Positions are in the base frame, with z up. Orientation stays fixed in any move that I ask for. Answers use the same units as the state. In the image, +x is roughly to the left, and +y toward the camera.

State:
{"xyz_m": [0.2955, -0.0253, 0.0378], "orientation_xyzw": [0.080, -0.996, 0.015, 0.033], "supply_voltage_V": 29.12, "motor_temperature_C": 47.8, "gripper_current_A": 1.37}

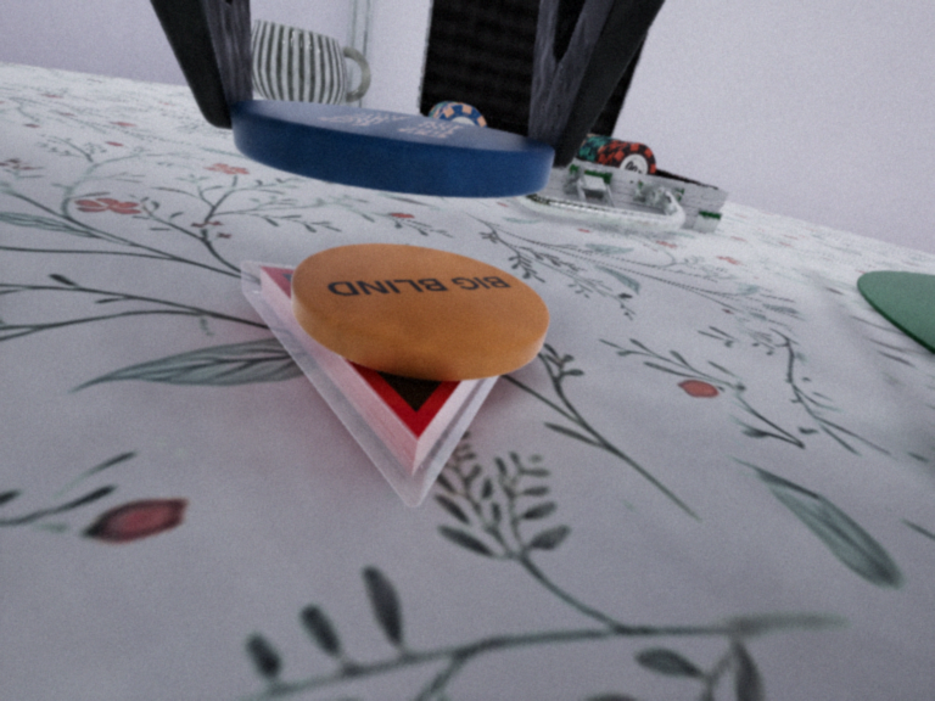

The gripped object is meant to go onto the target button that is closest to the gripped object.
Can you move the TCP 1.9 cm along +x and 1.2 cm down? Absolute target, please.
[0.3145, -0.0253, 0.0258]

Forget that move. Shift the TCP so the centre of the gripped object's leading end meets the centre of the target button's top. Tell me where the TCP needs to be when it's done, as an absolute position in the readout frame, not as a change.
[0.2880, -0.0265, 0.0167]
